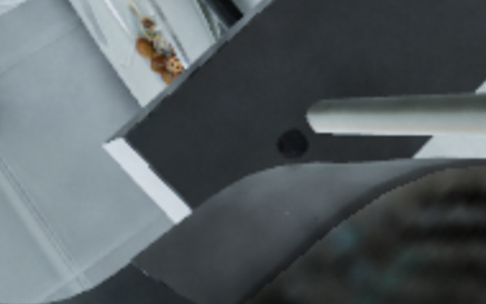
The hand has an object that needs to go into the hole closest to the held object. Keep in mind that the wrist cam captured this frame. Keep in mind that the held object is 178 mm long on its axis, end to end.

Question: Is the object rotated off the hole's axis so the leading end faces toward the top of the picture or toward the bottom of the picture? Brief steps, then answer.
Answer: Leading end at (322, 116)
50 mm back along its center line: (449, 114)
If it were straight, that would be at (441, 91)
The difference has a component of 23.5 px toward the bottom of the picture
At about 9.49 px/mm, that's 23.5 / 9.49 = 2.5 mm
Its tail end leans asin(2.5 / 50) = 3° that way, so its leading end points toward the top of the picture
Final answer: Up
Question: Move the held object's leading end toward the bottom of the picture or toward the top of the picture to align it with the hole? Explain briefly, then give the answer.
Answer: Leading end at (322, 116), hole at (293, 144)
Gap along the axis ≈ 32.4 mm
Pushed straight in, it lands at (274, 126)
Its miss has a component of 18.2 px toward the top of the picture
Scale that way ≈ 5.89 px/mm
Offset = 18.2 / 5.89 = 3.1 mm
Final answer: Down
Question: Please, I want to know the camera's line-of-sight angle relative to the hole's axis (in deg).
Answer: 13
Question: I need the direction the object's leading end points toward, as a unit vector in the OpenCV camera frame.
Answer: [-0.36, 0.14, 0.92]
